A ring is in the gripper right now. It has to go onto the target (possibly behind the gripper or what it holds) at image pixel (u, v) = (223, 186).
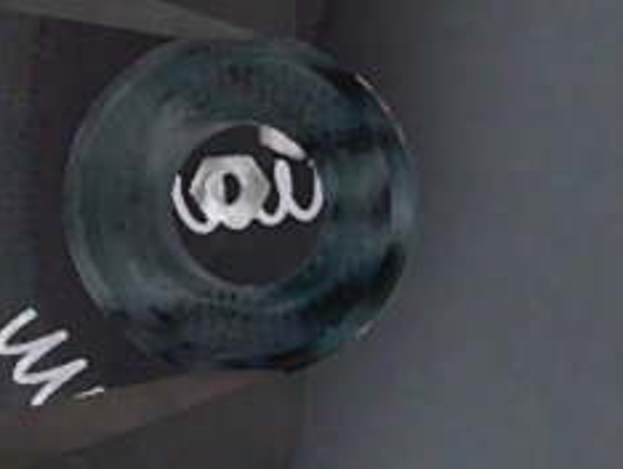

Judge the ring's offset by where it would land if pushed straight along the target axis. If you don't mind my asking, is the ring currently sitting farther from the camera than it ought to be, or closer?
closer

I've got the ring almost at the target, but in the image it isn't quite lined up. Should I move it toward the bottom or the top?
top
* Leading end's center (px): (253, 205)
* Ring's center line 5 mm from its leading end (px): (239, 205)
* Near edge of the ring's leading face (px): (421, 211)
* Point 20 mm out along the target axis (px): (158, 183)
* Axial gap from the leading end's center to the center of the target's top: 2.7 mm
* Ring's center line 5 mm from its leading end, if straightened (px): (239, 205)
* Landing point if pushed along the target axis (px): (260, 205)
